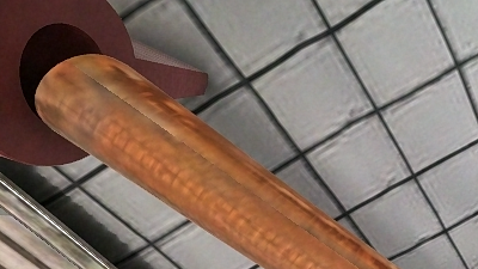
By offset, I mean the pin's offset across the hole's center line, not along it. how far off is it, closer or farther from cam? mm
closer, 3.8 mm
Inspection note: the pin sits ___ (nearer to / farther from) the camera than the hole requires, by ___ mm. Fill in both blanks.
Nearer to, 3.8 mm
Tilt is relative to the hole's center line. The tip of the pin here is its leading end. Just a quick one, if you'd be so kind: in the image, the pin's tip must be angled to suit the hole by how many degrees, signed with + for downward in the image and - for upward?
+17°
